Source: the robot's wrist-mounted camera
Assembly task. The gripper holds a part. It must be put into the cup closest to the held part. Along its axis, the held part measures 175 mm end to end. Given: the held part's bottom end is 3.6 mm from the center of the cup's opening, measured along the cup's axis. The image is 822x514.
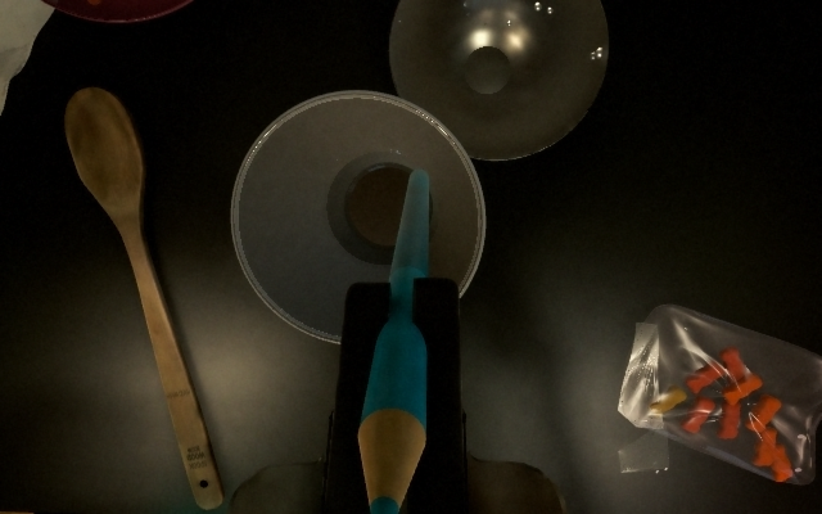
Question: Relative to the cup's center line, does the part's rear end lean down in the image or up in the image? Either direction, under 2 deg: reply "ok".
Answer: down

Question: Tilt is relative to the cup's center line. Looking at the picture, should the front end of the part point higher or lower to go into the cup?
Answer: lower

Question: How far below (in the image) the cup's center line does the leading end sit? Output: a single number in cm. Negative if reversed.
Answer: -1.7

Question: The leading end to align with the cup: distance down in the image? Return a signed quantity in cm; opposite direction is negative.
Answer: 1.7

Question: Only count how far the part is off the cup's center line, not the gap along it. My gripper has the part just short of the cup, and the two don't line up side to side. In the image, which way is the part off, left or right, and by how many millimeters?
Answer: Right, 24 mm

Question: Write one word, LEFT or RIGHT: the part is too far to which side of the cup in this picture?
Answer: RIGHT

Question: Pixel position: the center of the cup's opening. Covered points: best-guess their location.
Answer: [357, 222]

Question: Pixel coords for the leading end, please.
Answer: [419, 178]

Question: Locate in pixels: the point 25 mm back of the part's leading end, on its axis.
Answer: [417, 191]

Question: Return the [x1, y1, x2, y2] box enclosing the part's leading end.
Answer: [409, 168, 429, 188]

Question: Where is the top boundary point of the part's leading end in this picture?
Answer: [419, 168]

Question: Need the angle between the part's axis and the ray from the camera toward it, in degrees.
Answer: 10.0

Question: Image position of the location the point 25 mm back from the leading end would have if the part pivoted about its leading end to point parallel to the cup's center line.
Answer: [418, 177]

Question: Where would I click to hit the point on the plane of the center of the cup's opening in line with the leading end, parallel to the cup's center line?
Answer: [419, 178]

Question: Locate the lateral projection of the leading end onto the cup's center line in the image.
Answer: [355, 222]

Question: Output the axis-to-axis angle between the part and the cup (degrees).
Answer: 10.5
